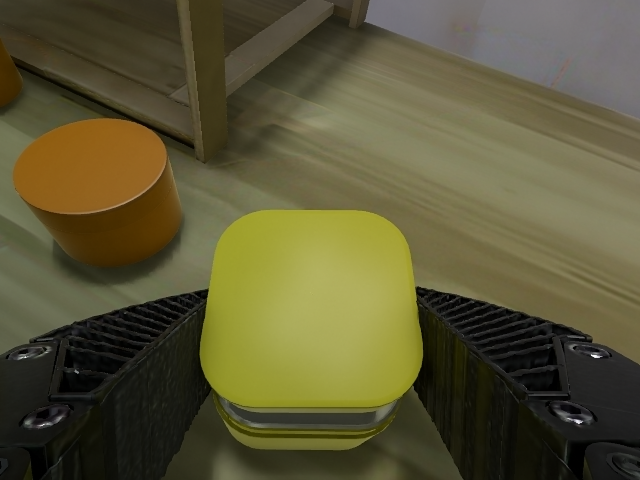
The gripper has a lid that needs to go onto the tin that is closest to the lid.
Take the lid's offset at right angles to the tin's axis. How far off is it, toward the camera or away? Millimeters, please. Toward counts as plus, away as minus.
-4.0 mm
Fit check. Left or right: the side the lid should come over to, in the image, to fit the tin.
Right
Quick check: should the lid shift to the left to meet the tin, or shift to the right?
It should shift to the right.
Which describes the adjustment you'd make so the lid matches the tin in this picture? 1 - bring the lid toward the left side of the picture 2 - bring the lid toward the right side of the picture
2
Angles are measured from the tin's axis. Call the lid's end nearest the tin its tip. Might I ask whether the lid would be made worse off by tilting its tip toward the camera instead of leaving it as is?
No
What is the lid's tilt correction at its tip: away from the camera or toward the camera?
The tip needs 7.1° toward the camera.
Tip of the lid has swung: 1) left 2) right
2
